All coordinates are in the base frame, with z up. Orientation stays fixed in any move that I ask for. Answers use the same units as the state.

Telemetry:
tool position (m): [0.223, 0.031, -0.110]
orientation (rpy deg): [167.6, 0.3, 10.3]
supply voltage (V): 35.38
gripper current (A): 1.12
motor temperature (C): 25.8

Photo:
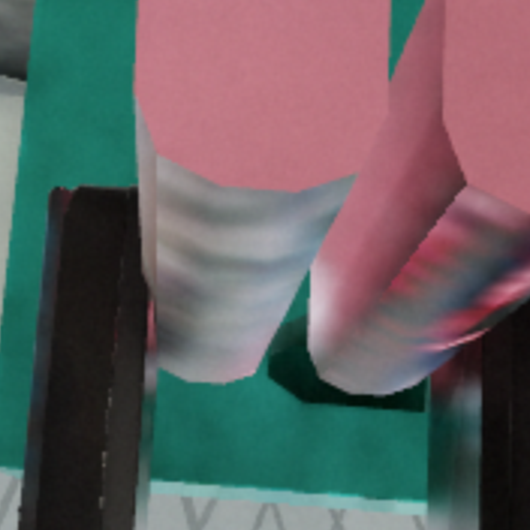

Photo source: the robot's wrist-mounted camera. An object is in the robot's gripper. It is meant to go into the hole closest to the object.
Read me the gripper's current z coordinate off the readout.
-0.110 m
